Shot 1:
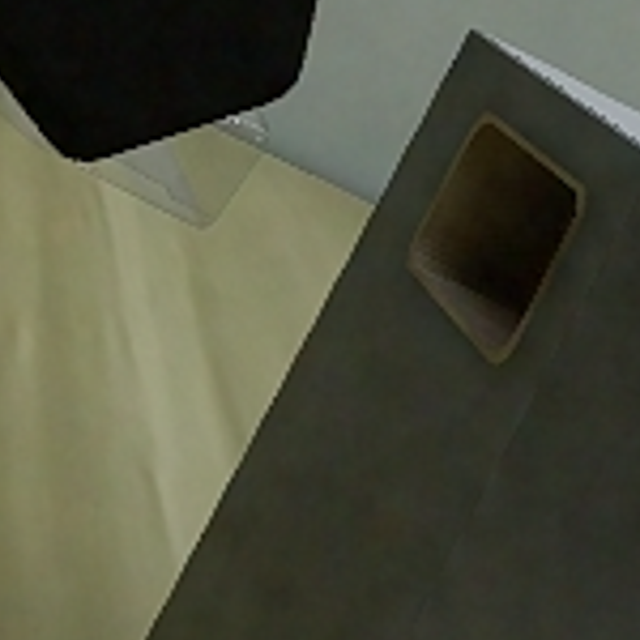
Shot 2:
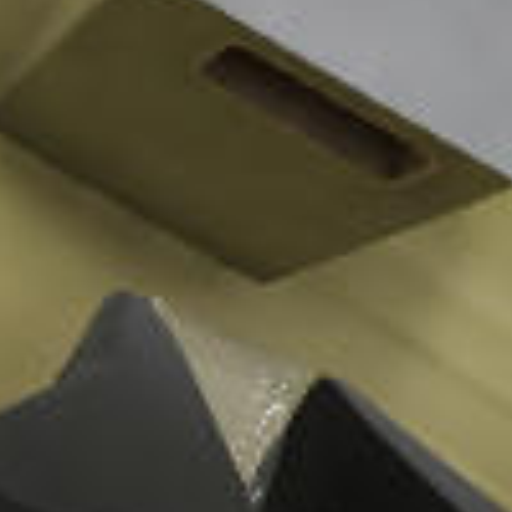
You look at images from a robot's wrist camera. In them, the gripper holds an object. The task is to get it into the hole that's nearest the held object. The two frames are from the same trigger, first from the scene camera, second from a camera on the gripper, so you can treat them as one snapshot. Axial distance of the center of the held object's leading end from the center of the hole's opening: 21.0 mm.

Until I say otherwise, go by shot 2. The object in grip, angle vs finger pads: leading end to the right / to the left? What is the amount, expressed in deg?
Left, 1 deg
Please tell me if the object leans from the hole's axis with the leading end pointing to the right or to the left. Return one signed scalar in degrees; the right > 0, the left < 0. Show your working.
Leading end at (213, 335)
10 mm back along its center line: (175, 445)
If it were straight, that would be at (160, 439)
The difference has a component of 15.9 px to the right
At about 12.26 px/mm, that's 15.9 / 12.26 = 1.3 mm
Its tail end leans asin(1.3 / 10) = 7° that way, so its leading end points to the left
Answer: -7
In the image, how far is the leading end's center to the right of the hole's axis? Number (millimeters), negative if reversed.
+0.7
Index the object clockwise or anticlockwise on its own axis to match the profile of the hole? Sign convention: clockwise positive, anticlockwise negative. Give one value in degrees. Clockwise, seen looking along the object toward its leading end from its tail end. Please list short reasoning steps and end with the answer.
Across its leading end, its midline runs from (127, 296) to (297, 372)
Matched to the hole, that would run from (122, 298) to (302, 371)
So it's rolled about 8° clockwise
Answer: -8
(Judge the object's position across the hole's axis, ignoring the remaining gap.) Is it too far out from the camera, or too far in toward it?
Too far out from the camera, 2.0 mm.
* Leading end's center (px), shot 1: (211, 128)
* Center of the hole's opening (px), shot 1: (491, 229)
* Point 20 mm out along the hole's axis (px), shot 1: (234, 106)
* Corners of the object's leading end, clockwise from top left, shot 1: (216, 29), (277, 135), (205, 240), (152, 122)
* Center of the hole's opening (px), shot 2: (314, 115)
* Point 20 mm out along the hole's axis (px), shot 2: (213, 316)
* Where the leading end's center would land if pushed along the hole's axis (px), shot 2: (317, 126)
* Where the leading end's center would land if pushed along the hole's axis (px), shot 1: (484, 258)
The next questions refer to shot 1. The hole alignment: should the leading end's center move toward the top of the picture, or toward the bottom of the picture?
Up
